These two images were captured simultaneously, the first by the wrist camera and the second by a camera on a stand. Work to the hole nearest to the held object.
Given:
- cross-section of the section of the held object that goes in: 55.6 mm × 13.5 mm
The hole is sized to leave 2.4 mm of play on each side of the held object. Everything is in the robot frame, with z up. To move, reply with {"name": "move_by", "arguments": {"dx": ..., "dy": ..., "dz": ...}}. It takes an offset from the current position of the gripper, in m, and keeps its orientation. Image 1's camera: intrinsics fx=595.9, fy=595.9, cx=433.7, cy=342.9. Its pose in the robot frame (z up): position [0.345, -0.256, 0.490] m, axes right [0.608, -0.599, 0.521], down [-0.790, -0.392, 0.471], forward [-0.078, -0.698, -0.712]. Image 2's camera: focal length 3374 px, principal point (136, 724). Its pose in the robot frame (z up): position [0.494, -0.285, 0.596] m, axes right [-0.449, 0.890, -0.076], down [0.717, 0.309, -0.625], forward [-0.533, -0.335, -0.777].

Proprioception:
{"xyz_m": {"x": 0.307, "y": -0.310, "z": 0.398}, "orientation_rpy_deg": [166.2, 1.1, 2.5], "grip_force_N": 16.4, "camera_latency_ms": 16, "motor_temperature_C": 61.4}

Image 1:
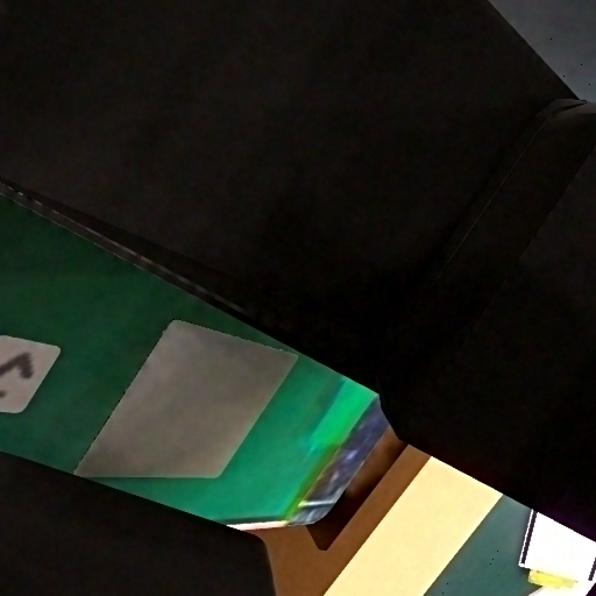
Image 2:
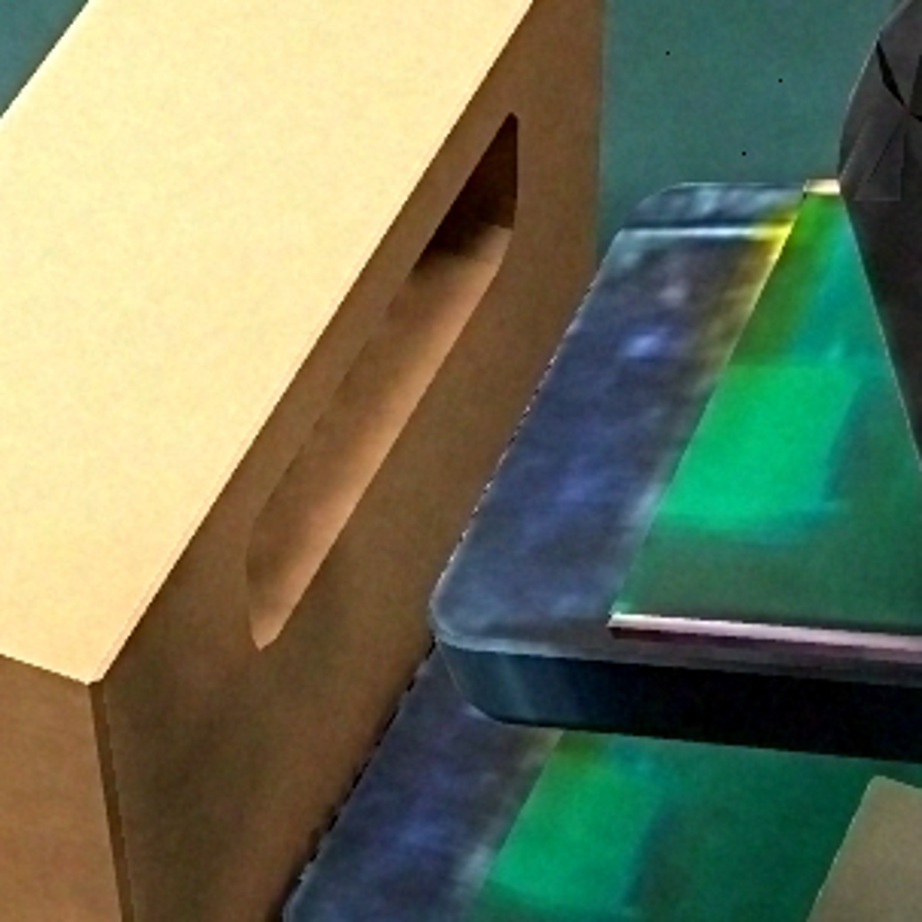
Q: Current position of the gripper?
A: {"x": 0.307, "y": -0.310, "z": 0.398}
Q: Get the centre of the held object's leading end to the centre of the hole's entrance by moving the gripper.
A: {"name": "move_by", "arguments": {"dx": -0.013, "dy": -0.021, "dz": -0.013}}
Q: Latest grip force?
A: 16.4 N
